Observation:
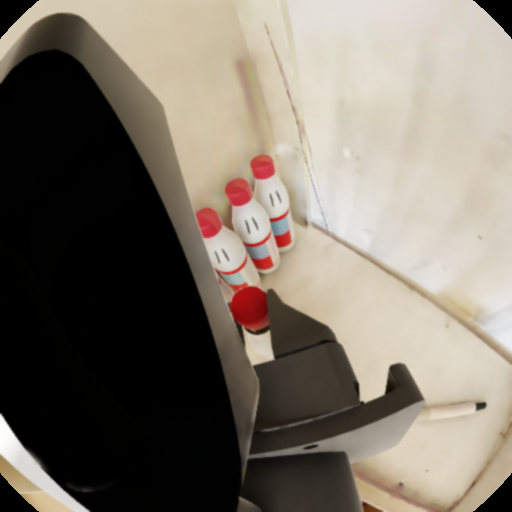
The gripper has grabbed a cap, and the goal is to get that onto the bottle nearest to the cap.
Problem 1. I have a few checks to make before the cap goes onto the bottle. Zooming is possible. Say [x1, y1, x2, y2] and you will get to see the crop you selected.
[190, 260, 290, 360]
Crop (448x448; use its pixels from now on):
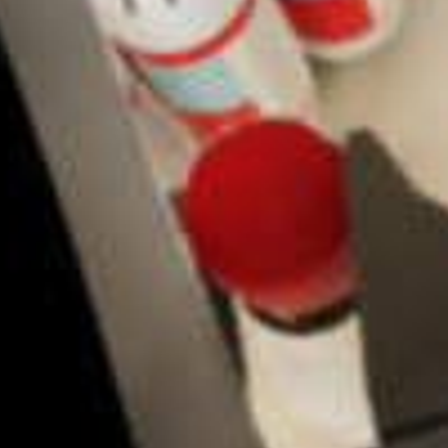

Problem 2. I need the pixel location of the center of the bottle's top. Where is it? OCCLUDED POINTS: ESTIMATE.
(304, 263)

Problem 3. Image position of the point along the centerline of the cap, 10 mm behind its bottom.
(271, 207)

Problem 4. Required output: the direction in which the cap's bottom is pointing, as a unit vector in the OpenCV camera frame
[0.28, 0.47, 0.84]

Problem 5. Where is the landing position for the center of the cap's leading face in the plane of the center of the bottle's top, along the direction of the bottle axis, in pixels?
(297, 233)

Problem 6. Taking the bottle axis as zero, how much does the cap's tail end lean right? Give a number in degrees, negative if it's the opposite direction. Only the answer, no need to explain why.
-3

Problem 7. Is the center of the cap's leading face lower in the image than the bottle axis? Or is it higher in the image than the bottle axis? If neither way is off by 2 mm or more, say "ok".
Higher

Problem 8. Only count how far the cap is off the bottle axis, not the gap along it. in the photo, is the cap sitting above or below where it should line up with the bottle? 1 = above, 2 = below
1
